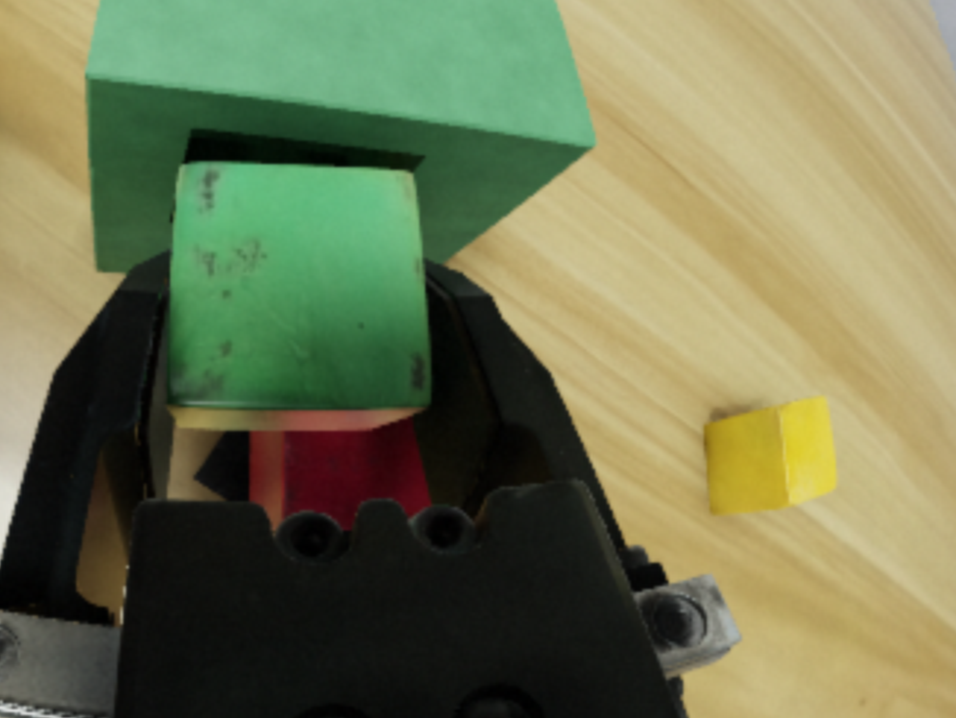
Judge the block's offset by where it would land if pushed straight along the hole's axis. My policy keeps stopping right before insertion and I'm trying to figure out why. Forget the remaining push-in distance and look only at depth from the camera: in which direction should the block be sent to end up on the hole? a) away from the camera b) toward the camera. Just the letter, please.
a
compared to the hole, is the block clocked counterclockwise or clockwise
counterclockwise
